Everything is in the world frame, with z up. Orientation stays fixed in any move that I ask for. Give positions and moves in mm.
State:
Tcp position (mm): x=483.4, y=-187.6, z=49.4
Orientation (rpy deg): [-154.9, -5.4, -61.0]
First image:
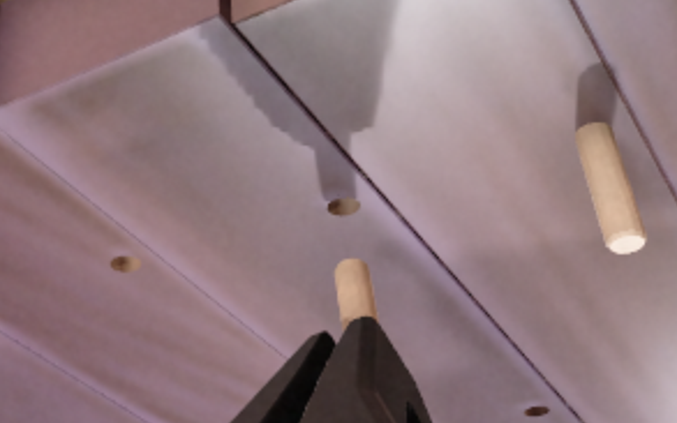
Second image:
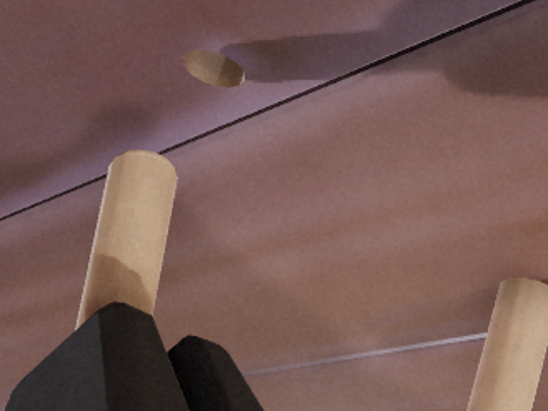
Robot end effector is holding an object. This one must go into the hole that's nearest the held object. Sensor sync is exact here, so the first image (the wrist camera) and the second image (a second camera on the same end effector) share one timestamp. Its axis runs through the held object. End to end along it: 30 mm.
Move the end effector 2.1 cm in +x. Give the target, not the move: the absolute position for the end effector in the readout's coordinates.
x=504.4, y=-187.6, z=49.4
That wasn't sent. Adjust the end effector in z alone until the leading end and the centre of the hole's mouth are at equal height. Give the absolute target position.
x=483.4, y=-187.6, z=40.2
